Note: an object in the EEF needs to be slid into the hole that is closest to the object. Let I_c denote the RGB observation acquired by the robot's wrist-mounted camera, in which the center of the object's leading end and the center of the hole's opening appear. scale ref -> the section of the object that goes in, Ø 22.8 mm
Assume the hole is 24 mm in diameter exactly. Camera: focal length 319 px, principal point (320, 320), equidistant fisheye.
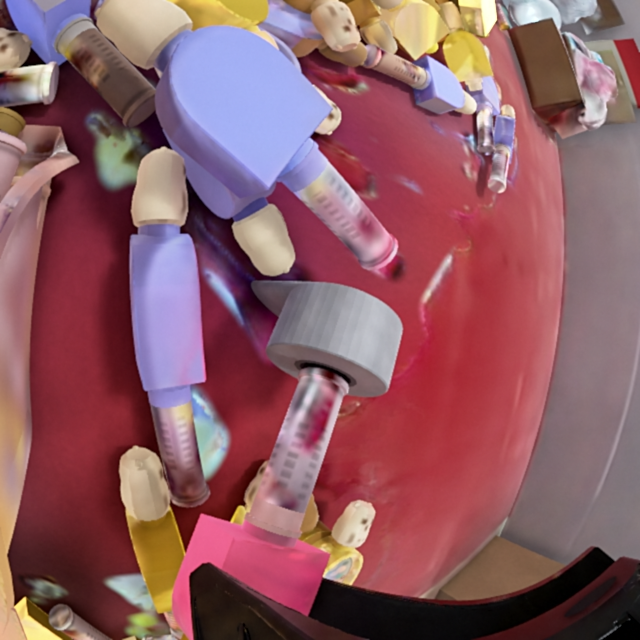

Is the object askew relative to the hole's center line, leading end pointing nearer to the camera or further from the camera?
further
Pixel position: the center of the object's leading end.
(324, 378)
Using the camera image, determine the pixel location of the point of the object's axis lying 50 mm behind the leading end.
(286, 486)
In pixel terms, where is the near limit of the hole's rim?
(327, 366)
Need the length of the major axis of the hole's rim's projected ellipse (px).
54 px
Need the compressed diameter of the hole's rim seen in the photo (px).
15 px
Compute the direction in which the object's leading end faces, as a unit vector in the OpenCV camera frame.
[0.30, -0.81, 0.51]
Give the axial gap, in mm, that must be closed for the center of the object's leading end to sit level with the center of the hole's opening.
2.1 mm
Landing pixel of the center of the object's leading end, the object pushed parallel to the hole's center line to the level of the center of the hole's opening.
(325, 374)
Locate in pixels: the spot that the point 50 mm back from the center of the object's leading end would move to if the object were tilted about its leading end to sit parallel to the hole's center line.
(286, 486)
